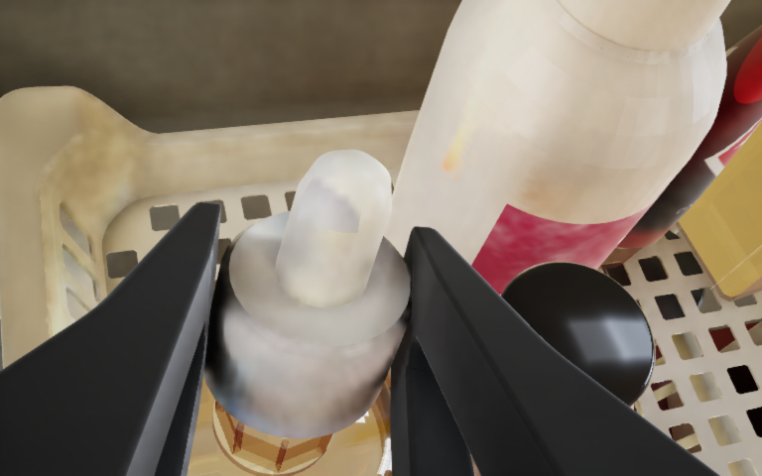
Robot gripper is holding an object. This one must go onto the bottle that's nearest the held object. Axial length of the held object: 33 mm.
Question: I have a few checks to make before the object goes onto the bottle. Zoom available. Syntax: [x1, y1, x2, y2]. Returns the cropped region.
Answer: [110, 36, 550, 476]
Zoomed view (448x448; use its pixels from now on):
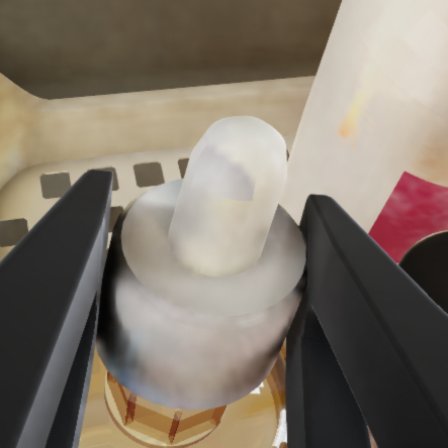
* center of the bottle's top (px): [178, 352]
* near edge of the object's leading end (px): [167, 407]
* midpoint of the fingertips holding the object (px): [205, 220]
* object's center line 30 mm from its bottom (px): [224, 159]
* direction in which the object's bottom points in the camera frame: [-0.20, 0.70, 0.69]
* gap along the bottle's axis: 13.6 mm
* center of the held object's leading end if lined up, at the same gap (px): [187, 316]
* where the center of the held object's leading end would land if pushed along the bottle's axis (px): [179, 362]
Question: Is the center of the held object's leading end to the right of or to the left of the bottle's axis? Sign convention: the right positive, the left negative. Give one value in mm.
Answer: +0.5
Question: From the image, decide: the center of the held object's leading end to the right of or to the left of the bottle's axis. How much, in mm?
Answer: right, 0.5 mm
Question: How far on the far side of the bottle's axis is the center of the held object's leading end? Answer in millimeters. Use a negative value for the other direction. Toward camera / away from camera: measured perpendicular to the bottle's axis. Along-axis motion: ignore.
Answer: -1.5
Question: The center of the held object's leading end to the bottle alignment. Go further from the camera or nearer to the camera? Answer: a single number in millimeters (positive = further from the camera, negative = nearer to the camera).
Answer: +1.5
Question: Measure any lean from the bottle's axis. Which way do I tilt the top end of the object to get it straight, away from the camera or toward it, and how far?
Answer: Toward the camera, 15 degrees
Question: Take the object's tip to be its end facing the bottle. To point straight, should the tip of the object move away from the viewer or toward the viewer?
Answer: away
